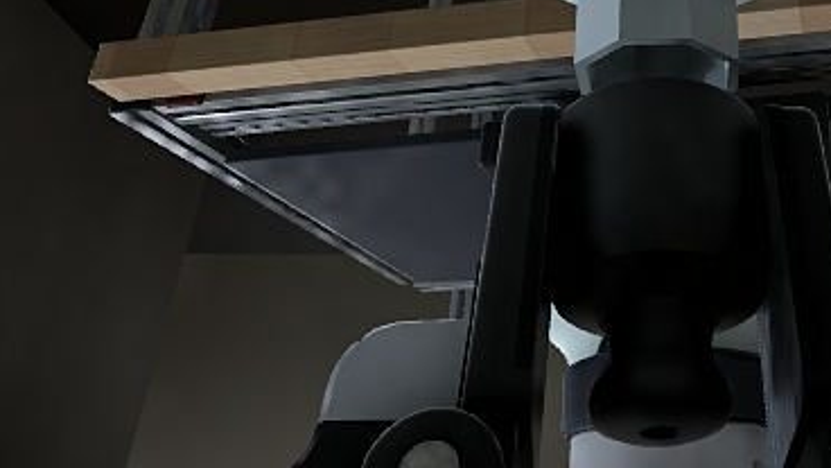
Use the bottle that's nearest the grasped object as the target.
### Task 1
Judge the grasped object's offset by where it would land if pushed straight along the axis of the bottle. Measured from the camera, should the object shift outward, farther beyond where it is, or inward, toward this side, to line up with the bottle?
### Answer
Inward
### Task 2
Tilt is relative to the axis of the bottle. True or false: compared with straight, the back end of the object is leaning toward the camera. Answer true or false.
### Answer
true
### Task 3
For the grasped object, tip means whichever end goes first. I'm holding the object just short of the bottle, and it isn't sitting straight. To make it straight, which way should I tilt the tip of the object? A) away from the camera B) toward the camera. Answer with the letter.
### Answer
B
